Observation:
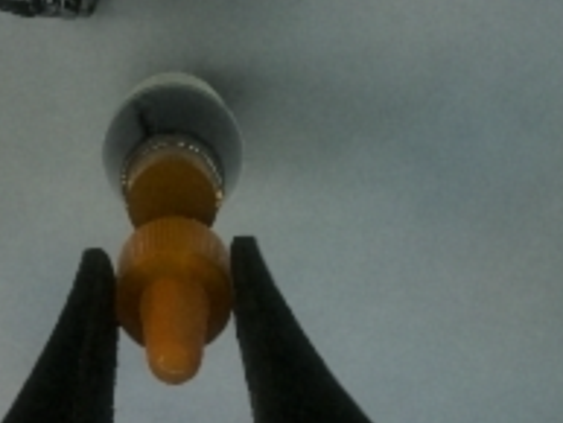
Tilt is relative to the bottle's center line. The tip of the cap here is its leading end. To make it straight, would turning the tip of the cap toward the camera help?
No
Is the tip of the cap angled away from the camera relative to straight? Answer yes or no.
no
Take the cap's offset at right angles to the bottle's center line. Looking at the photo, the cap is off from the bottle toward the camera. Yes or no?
No
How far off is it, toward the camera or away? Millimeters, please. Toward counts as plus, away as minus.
-16.9 mm
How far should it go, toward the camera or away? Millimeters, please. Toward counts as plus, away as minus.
+16.9 mm
